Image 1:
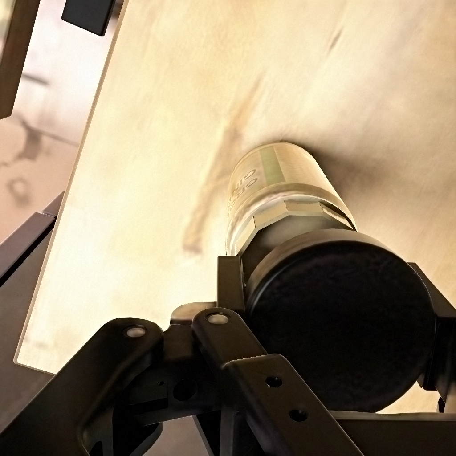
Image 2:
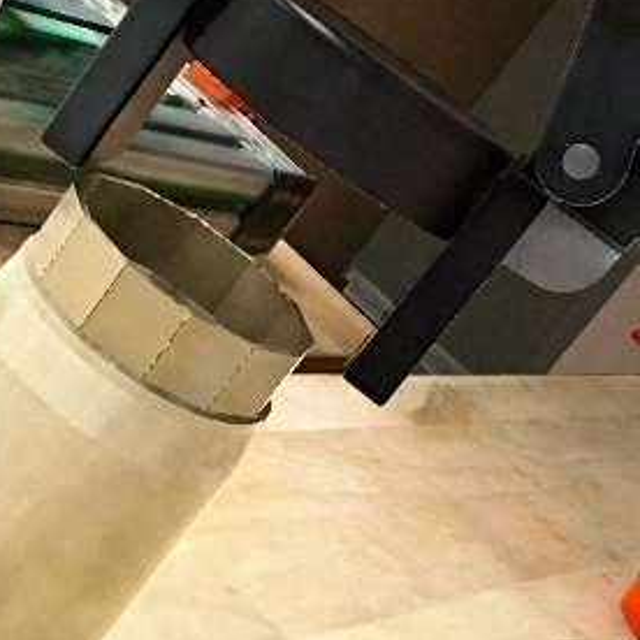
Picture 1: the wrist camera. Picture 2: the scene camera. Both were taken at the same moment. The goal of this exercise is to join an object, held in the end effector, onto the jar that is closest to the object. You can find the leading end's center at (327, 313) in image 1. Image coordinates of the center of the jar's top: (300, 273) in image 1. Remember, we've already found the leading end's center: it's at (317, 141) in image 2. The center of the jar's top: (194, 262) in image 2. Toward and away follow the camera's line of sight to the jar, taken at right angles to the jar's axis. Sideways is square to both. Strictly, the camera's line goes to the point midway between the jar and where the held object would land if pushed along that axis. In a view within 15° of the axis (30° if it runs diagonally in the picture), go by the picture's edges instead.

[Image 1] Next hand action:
Swing the object's rear end 3 degrees left and 7 degrees away from the camera, pivoting on its leading end. Shift the object 0.35 cm left and 0.19 cm toward the camera. Then slide it straight on.
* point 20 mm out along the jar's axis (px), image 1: (310, 303)
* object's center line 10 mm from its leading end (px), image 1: (335, 328)
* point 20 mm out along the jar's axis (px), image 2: (273, 154)
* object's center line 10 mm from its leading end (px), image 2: (360, 84)
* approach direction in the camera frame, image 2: [-0.54, 0.76, 0.36]
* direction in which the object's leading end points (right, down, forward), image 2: [-0.58, 0.78, 0.24]
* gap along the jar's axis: 2.54 cm
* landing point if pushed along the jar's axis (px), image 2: (214, 279)
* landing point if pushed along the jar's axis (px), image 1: (312, 275)
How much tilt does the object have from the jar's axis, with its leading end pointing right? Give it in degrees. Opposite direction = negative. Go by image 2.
-1
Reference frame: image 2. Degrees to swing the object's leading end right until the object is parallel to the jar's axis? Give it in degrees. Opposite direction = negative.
1
